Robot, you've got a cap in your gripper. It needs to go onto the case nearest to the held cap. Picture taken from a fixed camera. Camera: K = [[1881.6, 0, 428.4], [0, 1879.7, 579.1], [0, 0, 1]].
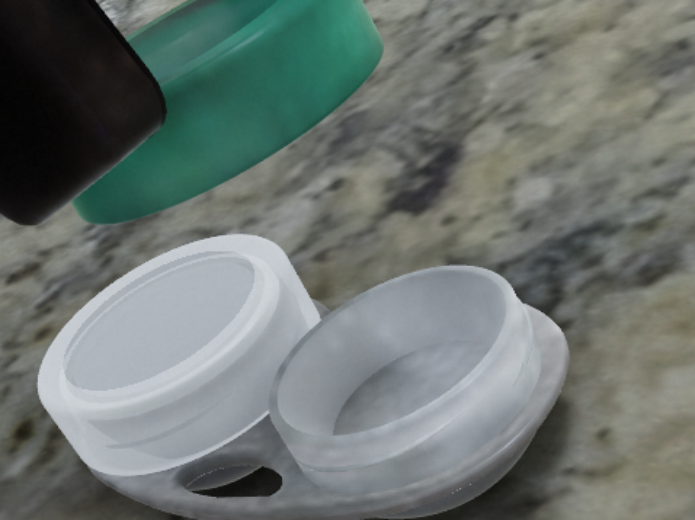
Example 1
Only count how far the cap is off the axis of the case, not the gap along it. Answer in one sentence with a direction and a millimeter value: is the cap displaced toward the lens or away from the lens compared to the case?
It is displaced 1.1 mm toward the lens.
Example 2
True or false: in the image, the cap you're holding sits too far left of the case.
True
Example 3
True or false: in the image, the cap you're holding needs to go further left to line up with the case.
False
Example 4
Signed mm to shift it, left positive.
-2.8 mm
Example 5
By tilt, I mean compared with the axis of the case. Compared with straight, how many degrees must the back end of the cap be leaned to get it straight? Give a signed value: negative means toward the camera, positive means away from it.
-8°
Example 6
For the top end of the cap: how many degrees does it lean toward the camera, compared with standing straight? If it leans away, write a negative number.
-8°
